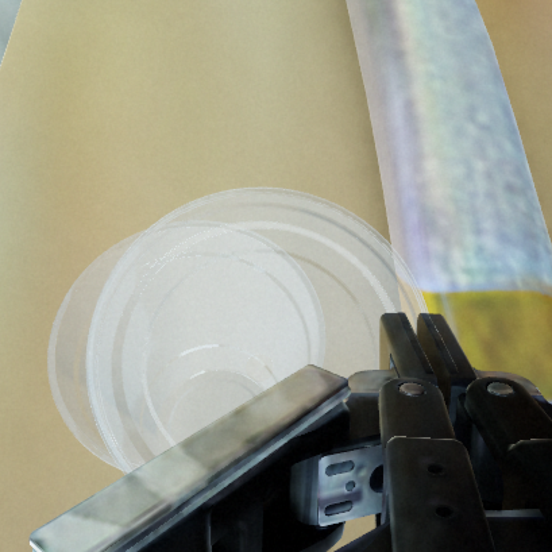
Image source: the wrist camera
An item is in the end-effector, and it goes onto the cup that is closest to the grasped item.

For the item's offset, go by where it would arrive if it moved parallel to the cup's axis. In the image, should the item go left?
Yes

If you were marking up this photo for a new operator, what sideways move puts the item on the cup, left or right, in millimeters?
Left, 19.5 mm

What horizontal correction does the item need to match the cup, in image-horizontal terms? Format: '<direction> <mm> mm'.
left 19.5 mm

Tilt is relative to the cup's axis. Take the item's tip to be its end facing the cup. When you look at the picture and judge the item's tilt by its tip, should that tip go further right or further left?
The tip should go further left.

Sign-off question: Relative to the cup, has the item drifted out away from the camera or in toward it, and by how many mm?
In toward the camera, 26.1 mm

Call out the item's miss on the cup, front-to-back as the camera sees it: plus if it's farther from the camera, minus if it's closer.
-26.1 mm

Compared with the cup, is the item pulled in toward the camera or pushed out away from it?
Pulled in

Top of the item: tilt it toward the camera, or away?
Away
